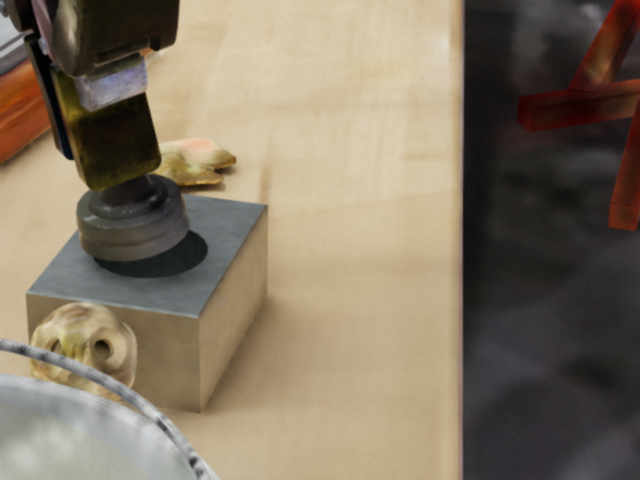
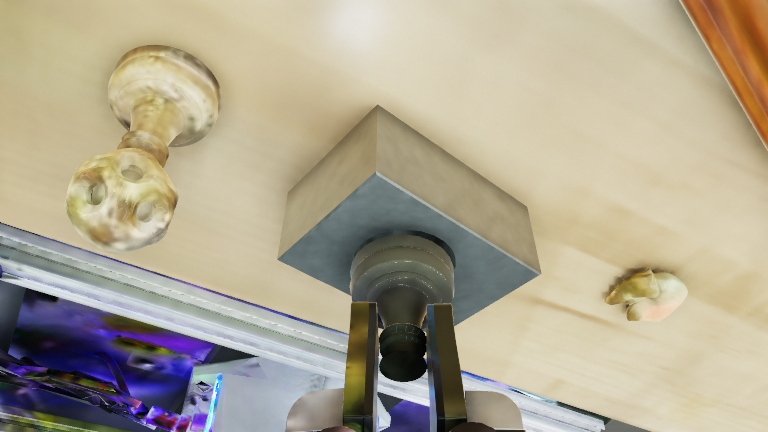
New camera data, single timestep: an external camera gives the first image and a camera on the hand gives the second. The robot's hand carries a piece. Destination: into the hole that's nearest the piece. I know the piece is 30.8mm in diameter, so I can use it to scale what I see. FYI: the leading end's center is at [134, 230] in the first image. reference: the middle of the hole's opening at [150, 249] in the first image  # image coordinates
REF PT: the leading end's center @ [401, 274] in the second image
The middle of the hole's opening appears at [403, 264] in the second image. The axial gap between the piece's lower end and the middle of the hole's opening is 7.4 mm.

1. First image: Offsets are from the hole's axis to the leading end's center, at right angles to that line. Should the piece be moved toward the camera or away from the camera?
away from the camera
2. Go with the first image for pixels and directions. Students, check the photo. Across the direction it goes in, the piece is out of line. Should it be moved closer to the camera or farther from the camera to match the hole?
Farther
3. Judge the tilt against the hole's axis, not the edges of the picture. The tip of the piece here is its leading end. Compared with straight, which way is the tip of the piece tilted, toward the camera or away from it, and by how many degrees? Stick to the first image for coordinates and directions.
Away from the camera, 3°
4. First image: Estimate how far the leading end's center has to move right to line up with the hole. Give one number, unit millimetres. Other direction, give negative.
4.1
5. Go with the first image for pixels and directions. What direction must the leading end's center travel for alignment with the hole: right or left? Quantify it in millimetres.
right, 4.1 mm
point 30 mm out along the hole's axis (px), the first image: [147, 153]
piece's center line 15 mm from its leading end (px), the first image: [125, 184]
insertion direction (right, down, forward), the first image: [-0.02, 0.88, 0.47]
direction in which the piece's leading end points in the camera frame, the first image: [0.11, 0.84, 0.53]
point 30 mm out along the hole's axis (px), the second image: [405, 348]
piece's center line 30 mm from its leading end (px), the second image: [403, 353]
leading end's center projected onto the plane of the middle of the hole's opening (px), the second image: [401, 255]
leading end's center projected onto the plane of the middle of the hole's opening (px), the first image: [135, 254]
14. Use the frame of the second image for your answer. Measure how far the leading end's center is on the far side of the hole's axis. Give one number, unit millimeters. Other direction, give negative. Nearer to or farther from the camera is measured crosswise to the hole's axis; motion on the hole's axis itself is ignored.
-4.6
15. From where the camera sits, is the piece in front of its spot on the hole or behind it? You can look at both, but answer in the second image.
in front
